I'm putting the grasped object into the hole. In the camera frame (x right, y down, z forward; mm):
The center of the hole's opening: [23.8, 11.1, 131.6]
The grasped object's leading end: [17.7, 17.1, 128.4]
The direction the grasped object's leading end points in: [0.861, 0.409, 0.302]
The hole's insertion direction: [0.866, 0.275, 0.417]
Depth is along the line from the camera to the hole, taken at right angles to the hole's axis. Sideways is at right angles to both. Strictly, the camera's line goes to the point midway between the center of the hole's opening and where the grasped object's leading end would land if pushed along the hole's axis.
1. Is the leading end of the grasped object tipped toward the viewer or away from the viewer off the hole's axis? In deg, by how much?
6 degrees toward
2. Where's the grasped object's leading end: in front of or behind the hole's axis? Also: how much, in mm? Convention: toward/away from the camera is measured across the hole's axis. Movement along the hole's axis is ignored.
0.7 mm in front
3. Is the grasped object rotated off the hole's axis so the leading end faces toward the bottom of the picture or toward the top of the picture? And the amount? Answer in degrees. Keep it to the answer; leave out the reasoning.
8 degrees down
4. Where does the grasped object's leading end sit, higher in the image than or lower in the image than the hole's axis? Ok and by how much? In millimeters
7.6 mm lower
